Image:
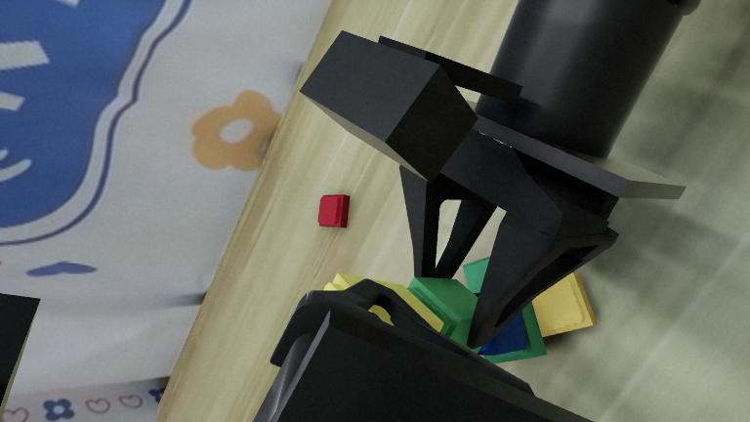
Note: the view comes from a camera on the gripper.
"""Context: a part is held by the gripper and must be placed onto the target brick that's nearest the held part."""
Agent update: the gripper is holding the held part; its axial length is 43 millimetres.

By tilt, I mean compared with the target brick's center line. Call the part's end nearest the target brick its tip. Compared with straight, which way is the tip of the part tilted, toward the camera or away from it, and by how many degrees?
Toward the camera, 7°
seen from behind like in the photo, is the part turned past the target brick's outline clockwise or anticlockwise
anticlockwise
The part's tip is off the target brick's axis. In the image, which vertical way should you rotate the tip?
Up
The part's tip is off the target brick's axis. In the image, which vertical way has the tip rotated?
Down
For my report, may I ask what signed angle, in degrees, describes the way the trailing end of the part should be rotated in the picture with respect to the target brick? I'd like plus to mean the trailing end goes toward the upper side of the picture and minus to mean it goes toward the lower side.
-7°
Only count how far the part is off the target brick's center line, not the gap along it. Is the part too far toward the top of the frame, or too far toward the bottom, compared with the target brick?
Too far toward the bottom
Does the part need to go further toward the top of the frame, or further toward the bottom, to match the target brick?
Further toward the top
